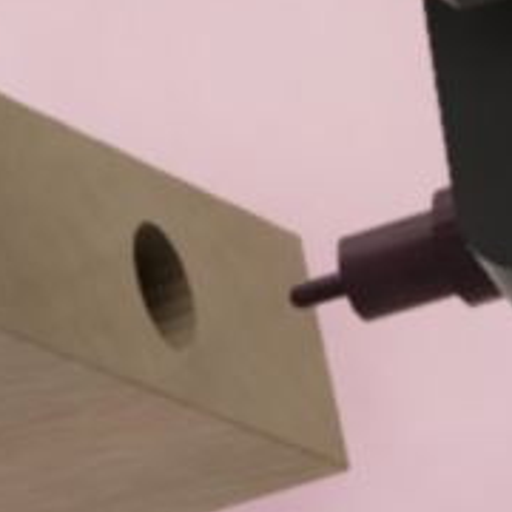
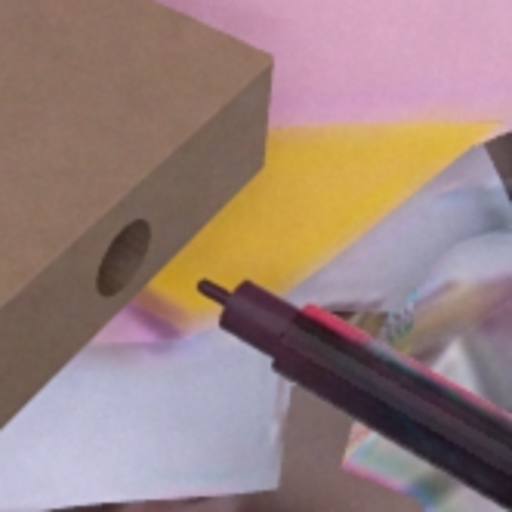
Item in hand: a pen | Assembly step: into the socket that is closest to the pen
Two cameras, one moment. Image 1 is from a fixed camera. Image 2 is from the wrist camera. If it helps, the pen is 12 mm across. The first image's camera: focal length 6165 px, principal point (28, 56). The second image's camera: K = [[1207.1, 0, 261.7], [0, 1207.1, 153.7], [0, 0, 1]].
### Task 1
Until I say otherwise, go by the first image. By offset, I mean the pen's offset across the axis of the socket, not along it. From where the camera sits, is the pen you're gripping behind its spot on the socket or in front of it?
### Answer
Behind
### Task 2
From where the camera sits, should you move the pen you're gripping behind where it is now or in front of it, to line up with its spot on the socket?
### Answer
In front
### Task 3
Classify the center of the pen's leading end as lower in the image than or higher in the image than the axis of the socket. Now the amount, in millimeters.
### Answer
5 mm lower
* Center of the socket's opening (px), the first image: (165, 288)
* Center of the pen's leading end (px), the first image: (290, 299)
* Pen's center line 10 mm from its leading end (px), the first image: (382, 271)
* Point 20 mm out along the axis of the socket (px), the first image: (350, 228)
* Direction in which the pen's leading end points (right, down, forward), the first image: [-0.88, 0.29, 0.36]
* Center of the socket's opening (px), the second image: (124, 258)
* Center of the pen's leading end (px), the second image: (198, 282)
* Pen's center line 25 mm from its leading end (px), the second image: (333, 360)
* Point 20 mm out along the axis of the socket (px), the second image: (229, 318)
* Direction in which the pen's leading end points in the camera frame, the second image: [-0.83, -0.43, 0.36]
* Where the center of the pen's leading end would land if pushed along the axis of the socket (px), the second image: (144, 253)
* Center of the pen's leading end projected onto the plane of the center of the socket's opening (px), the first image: (193, 330)
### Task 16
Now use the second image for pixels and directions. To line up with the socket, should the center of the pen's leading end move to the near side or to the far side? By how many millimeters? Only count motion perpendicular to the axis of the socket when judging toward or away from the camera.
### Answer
6 mm to the near side
